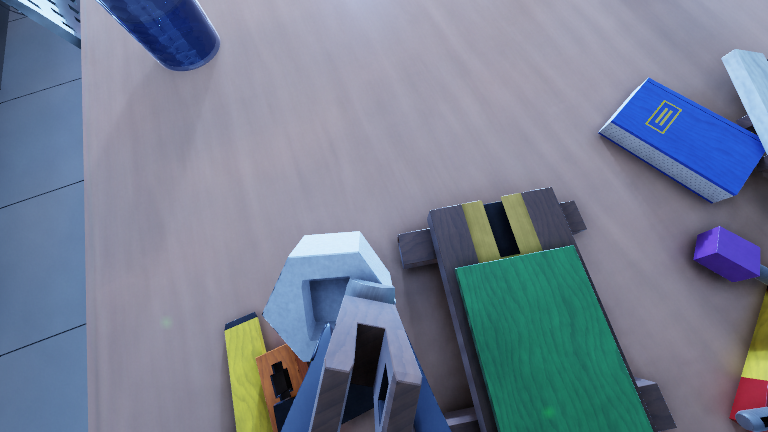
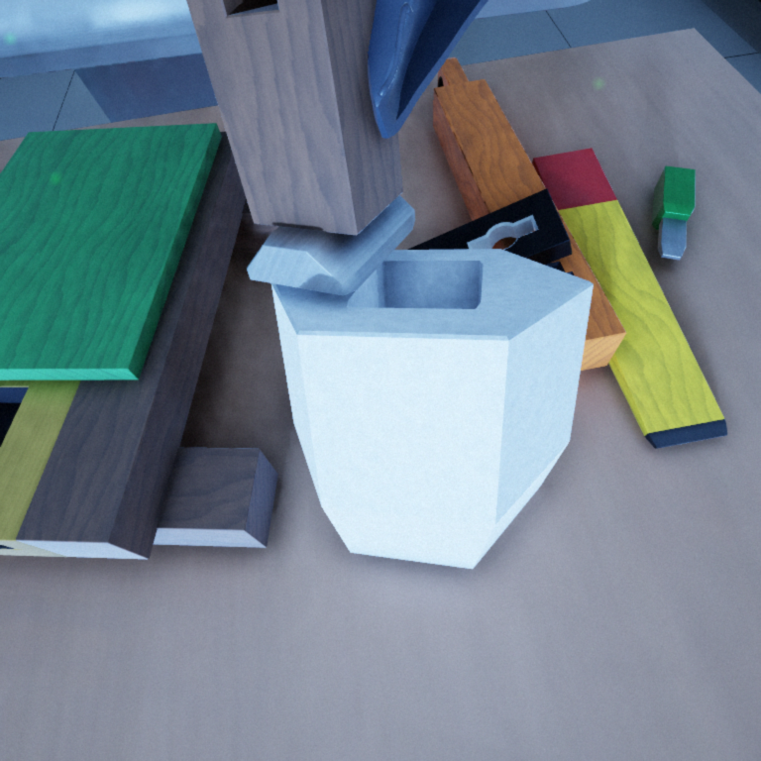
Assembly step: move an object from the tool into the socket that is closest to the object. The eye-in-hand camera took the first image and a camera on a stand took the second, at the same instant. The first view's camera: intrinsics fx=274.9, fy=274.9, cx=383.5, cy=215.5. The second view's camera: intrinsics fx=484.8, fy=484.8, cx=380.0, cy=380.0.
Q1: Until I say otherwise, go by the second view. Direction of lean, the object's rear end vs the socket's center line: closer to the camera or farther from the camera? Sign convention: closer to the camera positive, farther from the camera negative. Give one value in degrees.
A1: 14
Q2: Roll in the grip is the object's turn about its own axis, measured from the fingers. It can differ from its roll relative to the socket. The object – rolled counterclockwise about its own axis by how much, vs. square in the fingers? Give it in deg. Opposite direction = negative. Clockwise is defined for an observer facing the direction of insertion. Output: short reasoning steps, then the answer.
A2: Across its leading end, its midline runs from (292, 245) to (387, 258)
Square in the fingers, that would run from (287, 251) to (391, 251)
So it's rolled about 13° clockwise
Final answer: -13
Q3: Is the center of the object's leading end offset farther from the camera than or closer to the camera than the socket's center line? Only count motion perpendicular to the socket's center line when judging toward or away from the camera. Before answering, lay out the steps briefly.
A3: The second view: leading end at (338, 251), socket at (421, 281)
The first view: leading end at (365, 315), socket at (329, 309)
Let g be the gap along the axis, d the offset away from the second view's camera, and s the offset to the right in the second view
s ≈ -19.0 mm
In the second view it looks 7.4 mm out along the axis: 0.96 g + 0.28 d + 0.02 s = 7.4
In the first view it looks -0.5 mm out along the axis: 0.52 g + 0.74 d + 0.43 s = -0.5
Solving: g = 6.4 mm, d = 5.9 mm
Final answer: farther
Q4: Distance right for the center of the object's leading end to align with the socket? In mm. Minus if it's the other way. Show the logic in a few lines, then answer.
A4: Leading end at (338, 251), socket at (421, 281)
Gap along the axis ≈ 6.5 mm
Pushed straight in, it lands at (340, 278)
Its miss has a component of 80.6 px left
Scale that way ≈ 4.25 px/mm
Offset = 80.6 / 4.25 = 19.0 mm
Final answer: 19.0
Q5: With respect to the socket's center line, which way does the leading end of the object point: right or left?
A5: right
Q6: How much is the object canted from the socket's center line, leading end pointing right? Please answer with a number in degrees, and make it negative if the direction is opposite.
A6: 4
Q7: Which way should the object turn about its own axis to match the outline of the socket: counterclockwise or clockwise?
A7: counterclockwise
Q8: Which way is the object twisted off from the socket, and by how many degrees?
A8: Clockwise, 16°
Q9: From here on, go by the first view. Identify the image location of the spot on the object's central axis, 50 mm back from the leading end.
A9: (365, 359)
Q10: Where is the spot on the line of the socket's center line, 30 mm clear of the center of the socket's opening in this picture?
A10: (321, 345)
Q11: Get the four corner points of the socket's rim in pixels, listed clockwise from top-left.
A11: (300, 280), (351, 275), (356, 336), (308, 341)
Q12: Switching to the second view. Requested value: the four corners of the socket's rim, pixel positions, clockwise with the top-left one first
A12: (379, 261), (483, 260), (480, 309), (342, 307)
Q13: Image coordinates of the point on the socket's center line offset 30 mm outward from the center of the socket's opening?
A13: (419, 135)
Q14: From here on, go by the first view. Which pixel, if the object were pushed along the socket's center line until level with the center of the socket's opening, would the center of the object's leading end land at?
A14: (365, 308)
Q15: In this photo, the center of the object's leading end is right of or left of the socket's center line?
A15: right
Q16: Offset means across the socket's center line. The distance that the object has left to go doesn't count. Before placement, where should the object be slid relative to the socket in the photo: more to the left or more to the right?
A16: It should be slid more to the left.
